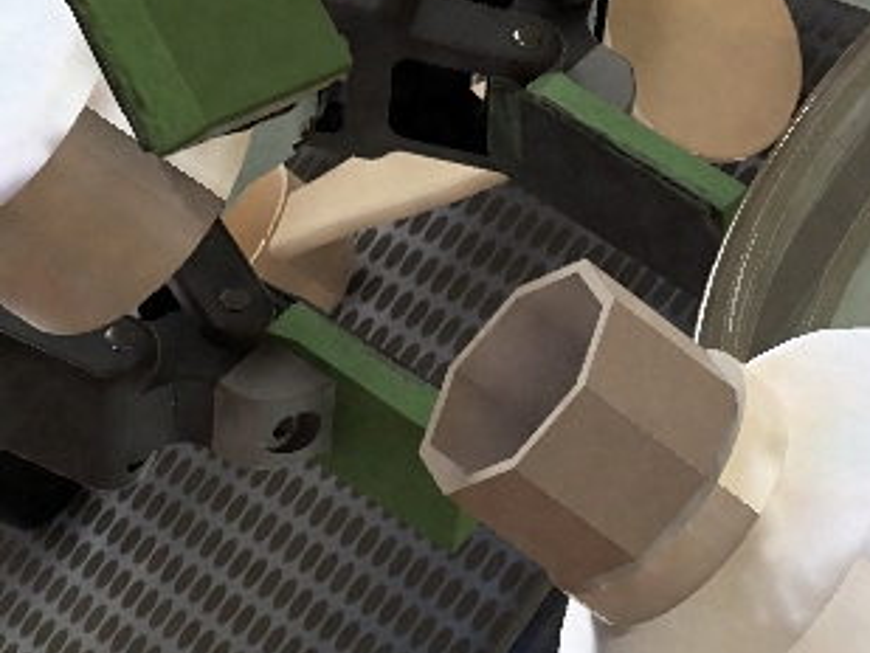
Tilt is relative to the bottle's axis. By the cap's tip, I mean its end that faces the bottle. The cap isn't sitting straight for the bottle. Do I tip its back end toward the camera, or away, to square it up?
Away
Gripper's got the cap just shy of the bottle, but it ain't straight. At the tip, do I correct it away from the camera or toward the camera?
Toward
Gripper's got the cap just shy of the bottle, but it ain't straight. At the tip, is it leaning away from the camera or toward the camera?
Away
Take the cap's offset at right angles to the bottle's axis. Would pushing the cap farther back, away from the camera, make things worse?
Yes
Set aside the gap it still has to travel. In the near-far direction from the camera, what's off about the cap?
It's too far from the camera.
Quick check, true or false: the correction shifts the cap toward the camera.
True
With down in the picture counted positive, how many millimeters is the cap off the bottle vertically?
7 mm
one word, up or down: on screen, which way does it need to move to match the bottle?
up
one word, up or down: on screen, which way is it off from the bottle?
down
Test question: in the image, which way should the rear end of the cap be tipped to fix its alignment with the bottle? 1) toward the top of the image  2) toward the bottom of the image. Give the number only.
1
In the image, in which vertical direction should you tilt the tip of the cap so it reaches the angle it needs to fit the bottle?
Down
